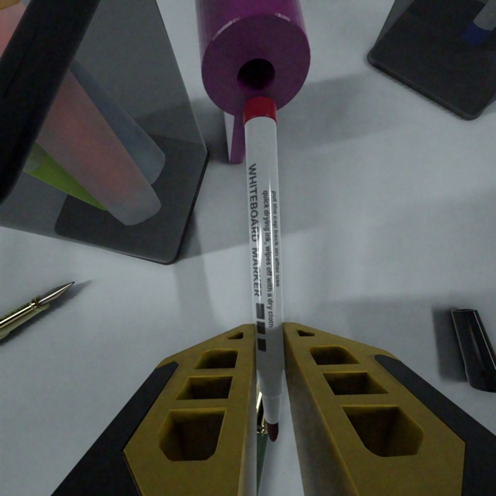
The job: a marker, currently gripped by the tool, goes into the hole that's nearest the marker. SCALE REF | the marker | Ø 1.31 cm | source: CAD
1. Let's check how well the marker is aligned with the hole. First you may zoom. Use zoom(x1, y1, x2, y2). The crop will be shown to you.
zoom(150, 60, 360, 270)
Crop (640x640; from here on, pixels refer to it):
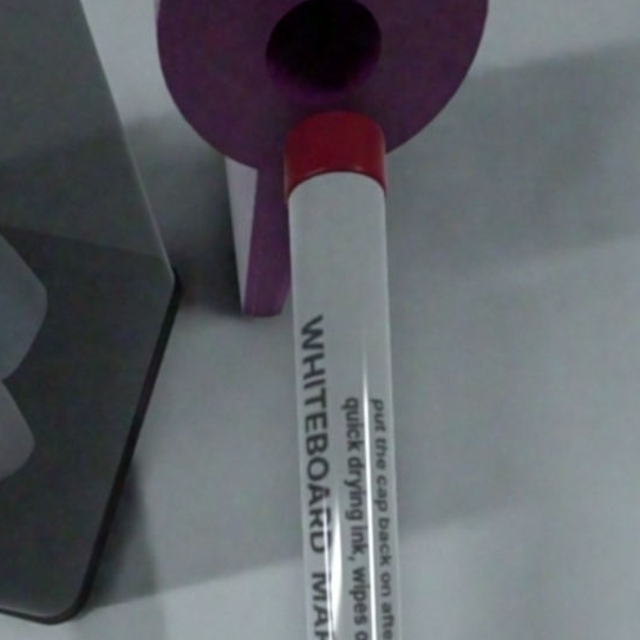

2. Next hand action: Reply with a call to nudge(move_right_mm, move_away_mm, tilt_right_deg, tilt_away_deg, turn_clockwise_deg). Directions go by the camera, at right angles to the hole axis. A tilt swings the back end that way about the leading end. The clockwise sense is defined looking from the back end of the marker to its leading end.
nudge(0.3, -7.1, 6, -9, 0)
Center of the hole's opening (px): [323, 54]
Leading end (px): [333, 143]
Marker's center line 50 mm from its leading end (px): [349, 529]
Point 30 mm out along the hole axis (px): [355, 278]
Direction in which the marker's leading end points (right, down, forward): [-0.04, -1.00, 0.01]
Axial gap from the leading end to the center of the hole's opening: 6 mm
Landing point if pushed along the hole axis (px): [328, 104]
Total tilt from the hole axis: 11 degrees
